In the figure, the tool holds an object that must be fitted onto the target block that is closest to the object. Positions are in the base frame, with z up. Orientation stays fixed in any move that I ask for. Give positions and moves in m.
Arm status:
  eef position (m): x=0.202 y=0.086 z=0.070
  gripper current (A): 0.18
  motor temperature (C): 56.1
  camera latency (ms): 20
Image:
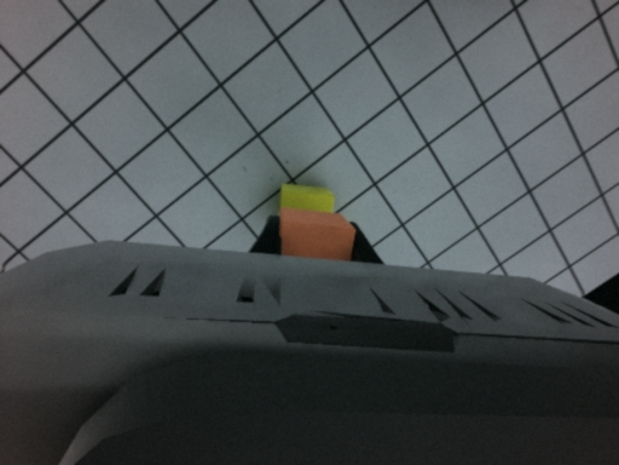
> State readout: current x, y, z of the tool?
x=0.202 y=0.086 z=0.070
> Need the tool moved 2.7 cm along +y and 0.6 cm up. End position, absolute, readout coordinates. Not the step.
x=0.202 y=0.113 z=0.076
